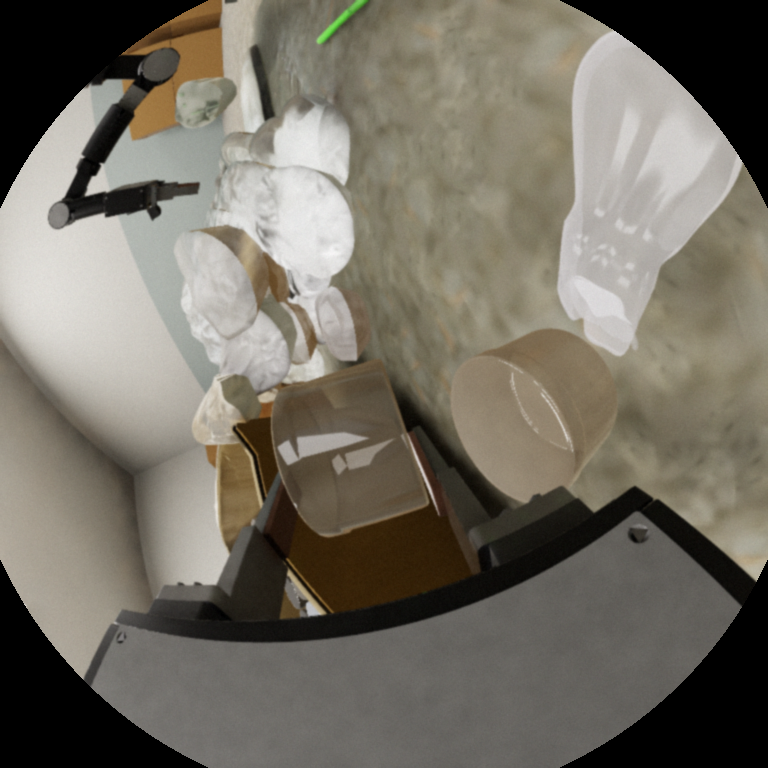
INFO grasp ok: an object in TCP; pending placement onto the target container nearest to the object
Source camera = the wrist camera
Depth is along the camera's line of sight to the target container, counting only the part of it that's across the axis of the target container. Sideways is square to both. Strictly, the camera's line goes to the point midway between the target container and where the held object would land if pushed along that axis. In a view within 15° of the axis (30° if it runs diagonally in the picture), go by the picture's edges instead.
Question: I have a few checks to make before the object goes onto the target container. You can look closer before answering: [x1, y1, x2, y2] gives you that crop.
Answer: [290, 250, 670, 630]
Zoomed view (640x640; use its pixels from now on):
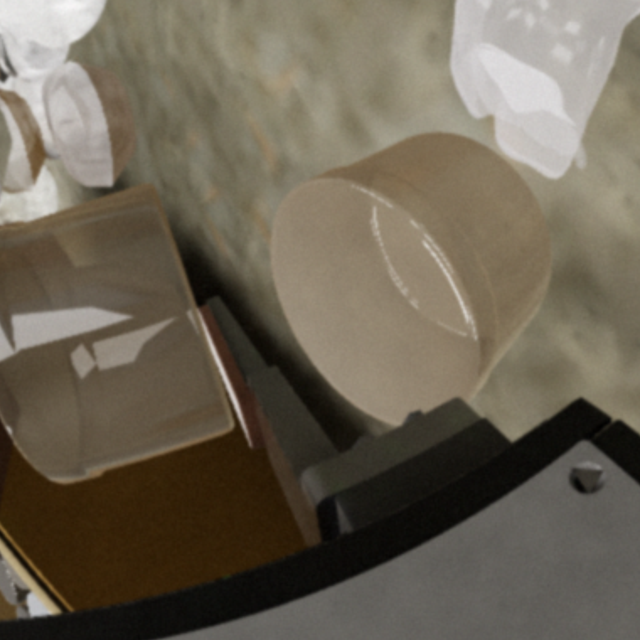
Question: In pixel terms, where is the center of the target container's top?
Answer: (357, 314)
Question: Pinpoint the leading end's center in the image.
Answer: (194, 305)
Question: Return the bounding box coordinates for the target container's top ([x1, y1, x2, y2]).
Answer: [268, 181, 476, 429]
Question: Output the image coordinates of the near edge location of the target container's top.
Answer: (451, 269)
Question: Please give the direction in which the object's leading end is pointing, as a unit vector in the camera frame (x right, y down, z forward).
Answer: [0.95, -0.32, -0.01]
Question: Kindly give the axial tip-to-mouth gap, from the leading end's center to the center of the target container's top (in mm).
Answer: 39.1 mm
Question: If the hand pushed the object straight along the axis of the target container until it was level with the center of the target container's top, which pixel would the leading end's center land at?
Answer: (280, 258)
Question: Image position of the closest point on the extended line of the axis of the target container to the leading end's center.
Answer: (266, 376)
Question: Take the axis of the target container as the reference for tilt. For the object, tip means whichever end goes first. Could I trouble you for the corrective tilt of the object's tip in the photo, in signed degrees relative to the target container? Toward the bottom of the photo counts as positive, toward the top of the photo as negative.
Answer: -11°
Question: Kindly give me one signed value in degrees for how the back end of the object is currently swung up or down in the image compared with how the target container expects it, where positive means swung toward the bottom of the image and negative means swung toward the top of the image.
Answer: -11°
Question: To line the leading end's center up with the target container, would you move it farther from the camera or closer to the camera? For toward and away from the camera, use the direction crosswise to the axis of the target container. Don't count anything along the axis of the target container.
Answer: closer
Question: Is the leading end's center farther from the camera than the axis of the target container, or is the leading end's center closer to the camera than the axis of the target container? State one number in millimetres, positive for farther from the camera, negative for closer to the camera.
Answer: 24.2
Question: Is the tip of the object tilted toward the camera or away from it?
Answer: toward
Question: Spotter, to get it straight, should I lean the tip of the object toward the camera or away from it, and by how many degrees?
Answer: Away from the camera, 18°
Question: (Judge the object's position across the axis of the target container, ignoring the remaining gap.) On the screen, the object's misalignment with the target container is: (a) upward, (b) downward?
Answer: (a) upward
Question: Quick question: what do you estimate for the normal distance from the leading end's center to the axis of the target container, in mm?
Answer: 39.8 mm
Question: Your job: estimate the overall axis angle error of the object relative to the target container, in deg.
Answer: 21°
